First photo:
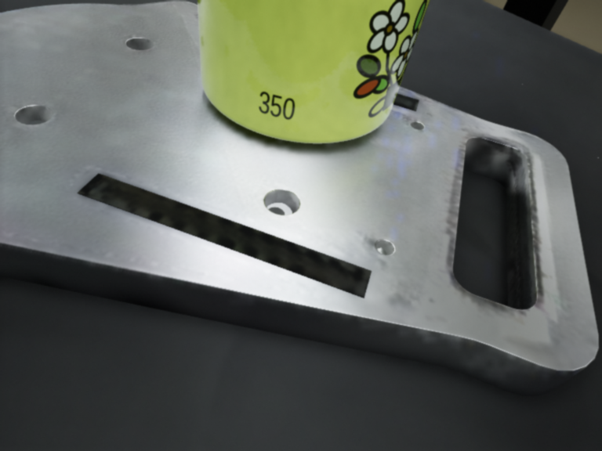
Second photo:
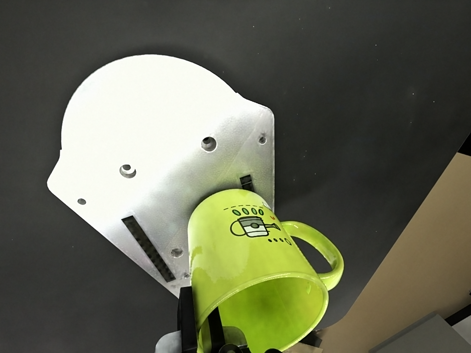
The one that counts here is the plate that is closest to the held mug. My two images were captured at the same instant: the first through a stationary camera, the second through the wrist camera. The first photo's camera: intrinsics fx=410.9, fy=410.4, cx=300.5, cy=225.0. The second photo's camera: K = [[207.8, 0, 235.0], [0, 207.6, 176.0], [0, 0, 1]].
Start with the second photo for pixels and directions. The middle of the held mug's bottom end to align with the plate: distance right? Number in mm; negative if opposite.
-30.5
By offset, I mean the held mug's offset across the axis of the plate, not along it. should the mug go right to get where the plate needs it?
no
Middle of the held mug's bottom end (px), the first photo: (298, 89)
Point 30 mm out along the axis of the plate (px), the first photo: (239, 52)
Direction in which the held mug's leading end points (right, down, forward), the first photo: [-0.14, 0.67, 0.73]
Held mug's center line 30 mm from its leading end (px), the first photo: (308, 19)
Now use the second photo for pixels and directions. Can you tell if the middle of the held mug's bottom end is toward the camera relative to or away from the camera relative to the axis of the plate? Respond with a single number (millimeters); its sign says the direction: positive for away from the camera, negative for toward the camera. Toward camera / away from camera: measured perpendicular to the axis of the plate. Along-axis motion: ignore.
11.7
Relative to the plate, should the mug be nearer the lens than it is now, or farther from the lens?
Nearer
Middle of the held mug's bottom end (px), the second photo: (230, 224)
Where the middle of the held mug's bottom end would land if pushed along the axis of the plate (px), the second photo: (229, 220)
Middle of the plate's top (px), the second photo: (197, 218)
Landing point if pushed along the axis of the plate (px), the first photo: (296, 101)
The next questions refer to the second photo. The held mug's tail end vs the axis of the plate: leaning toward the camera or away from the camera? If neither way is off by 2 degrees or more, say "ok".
ok
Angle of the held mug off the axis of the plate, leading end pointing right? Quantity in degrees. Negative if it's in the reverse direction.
-1.4
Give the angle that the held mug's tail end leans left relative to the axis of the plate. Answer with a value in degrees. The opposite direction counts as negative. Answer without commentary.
-1.4
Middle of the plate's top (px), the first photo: (237, 122)
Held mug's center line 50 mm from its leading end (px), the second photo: (244, 264)
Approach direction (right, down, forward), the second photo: [-0.22, -0.45, 0.87]
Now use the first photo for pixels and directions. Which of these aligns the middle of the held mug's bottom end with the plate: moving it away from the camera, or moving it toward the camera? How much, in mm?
Toward, 21.6 mm
